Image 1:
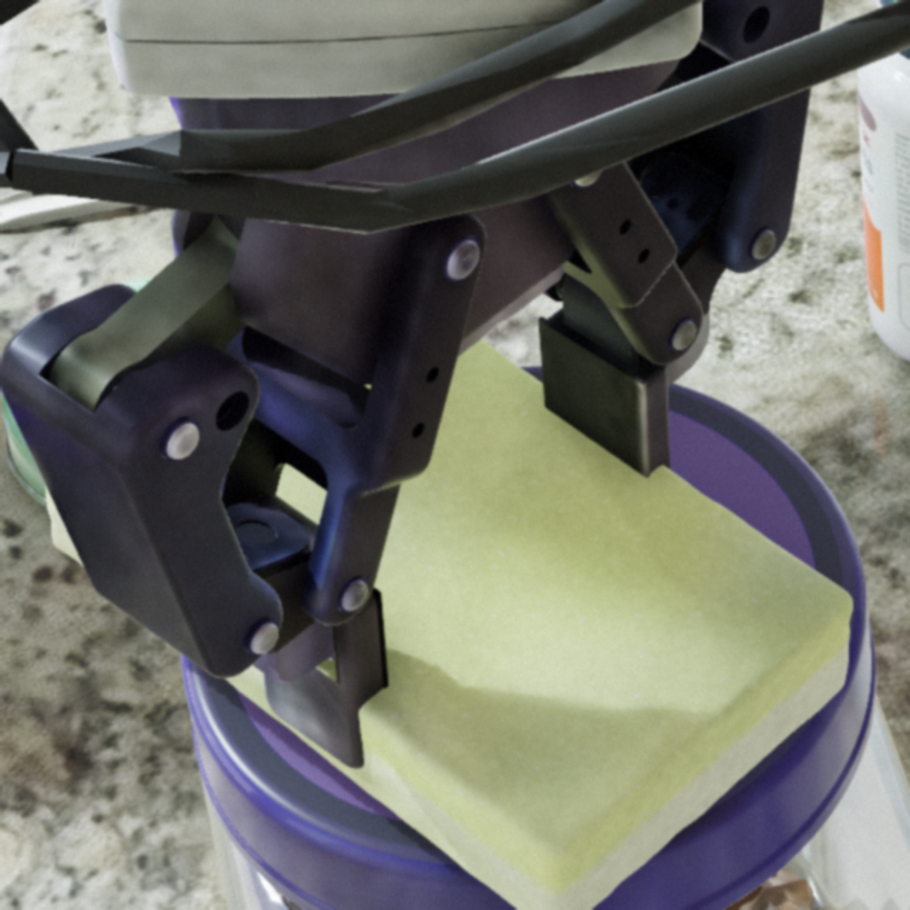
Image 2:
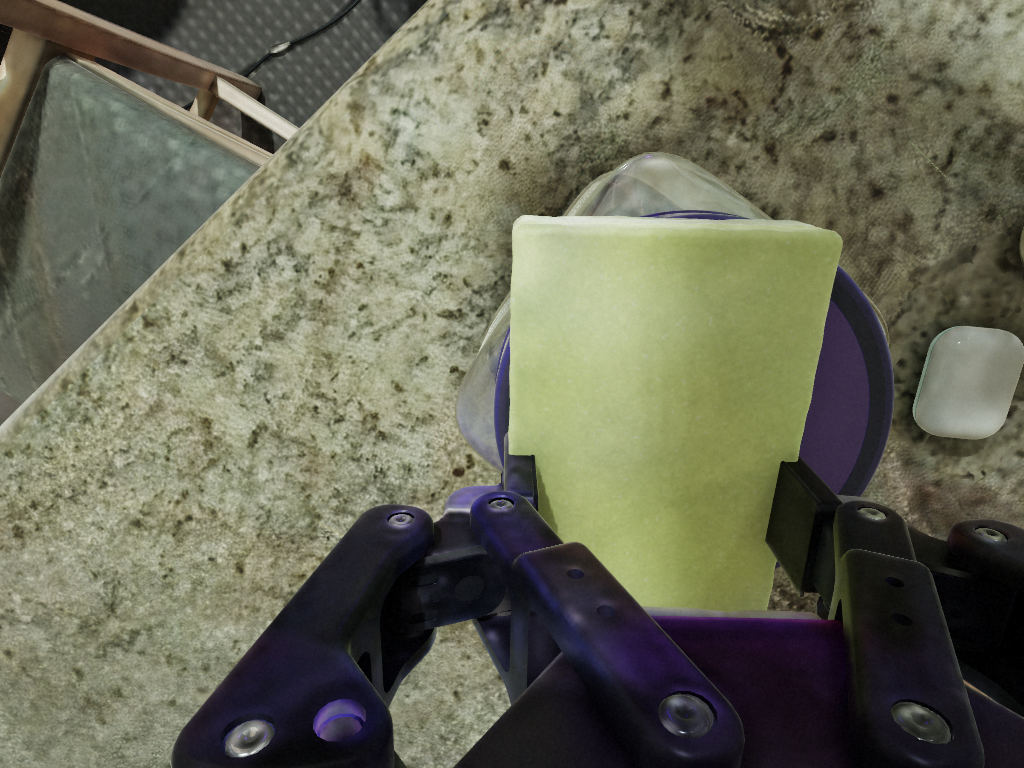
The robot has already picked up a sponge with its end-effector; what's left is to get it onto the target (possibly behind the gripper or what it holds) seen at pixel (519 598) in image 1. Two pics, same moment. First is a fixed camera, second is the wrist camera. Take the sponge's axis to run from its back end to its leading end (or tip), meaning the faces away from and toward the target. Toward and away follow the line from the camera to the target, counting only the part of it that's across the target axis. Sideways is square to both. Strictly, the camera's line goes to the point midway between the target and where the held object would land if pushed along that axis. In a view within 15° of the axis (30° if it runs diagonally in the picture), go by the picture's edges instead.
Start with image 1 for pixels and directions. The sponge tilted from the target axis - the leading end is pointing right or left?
left
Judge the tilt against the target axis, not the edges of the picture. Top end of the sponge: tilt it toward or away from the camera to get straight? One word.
away
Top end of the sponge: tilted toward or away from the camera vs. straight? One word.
toward
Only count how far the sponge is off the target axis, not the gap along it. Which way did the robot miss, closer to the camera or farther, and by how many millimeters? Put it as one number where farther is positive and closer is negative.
-11.4 mm
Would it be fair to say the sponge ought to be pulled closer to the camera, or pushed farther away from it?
pushed
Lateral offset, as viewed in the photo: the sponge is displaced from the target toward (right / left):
Left
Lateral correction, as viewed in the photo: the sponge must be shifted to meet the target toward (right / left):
Right
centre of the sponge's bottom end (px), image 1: (441, 610)
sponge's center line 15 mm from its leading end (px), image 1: (439, 550)
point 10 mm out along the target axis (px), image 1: (512, 557)
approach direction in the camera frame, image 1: [0.11, 0.70, 0.71]
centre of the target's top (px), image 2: (691, 420)
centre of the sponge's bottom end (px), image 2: (637, 436)
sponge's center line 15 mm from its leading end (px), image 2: (647, 463)
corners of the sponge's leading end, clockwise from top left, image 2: (512, 213), (805, 218), (734, 611), (507, 605)
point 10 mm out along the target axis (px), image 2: (699, 433)
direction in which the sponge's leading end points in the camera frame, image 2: [0.02, -0.37, 0.93]
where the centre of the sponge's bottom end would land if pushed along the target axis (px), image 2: (631, 421)
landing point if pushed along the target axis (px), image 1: (450, 661)
